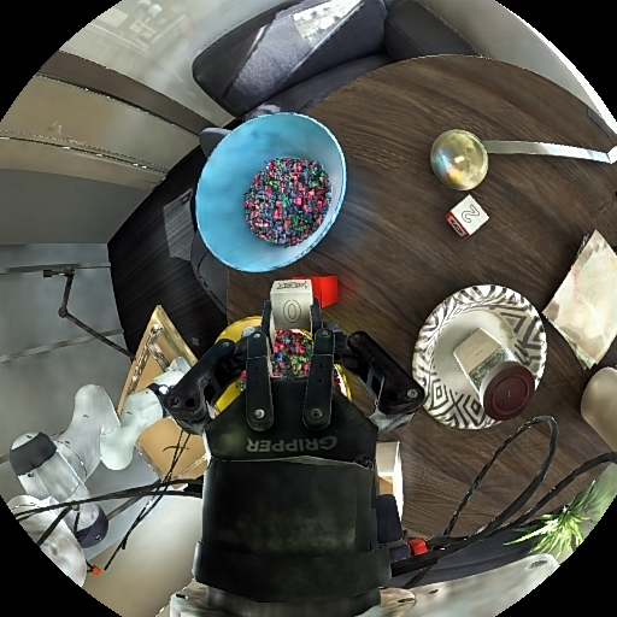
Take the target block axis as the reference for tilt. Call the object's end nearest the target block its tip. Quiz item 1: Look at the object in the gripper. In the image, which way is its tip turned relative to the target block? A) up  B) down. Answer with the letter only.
A
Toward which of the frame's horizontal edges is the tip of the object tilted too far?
Toward the top edge
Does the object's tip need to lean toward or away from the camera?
It needs to lean toward the camera.
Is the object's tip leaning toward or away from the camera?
It's leaning away from the camera.
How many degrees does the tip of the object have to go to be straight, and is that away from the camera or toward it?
19°, toward the camera
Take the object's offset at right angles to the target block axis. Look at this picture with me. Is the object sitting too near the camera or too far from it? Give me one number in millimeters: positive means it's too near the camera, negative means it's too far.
-1.8 mm
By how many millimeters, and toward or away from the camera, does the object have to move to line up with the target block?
1.8 mm toward the camera.
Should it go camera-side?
Yes.
